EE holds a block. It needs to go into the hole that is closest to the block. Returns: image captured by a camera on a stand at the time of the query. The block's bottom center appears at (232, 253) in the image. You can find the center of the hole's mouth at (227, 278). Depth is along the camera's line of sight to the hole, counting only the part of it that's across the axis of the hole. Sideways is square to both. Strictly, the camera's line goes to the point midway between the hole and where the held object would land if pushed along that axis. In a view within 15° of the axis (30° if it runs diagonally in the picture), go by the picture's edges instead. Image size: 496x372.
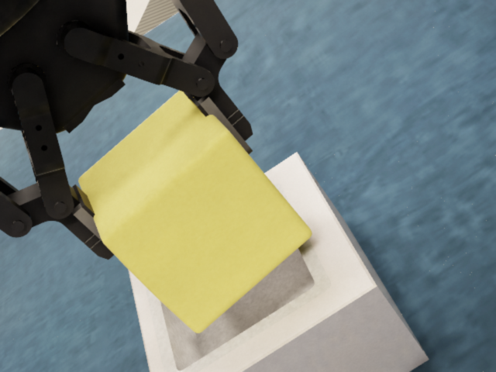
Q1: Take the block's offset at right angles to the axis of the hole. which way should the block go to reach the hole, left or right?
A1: left
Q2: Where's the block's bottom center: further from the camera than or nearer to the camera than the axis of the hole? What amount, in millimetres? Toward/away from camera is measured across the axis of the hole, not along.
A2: Further, 6 mm
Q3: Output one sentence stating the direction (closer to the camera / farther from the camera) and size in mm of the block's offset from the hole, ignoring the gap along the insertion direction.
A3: The block is 6 mm farther from the camera.
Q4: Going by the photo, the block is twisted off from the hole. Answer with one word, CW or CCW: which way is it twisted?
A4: CCW
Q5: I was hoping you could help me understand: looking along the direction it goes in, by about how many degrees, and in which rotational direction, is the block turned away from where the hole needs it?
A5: 10° counterclockwise
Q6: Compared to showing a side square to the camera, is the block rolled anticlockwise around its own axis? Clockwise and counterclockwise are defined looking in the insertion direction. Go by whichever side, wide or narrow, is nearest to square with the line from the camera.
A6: No
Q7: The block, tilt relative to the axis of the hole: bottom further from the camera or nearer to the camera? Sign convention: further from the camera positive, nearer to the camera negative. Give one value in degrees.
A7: -5
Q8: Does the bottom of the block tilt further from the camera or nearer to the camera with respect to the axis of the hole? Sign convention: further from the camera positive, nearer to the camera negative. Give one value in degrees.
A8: -5
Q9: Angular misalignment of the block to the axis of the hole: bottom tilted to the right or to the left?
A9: Right
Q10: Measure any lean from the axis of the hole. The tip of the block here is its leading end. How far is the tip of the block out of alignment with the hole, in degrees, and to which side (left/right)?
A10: 2 degrees, right
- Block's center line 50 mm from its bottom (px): (170, 186)
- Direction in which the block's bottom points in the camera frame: [0.57, 0.65, 0.50]
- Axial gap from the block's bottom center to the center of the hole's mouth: 5 mm
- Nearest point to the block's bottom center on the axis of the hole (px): (222, 272)
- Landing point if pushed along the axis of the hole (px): (237, 259)
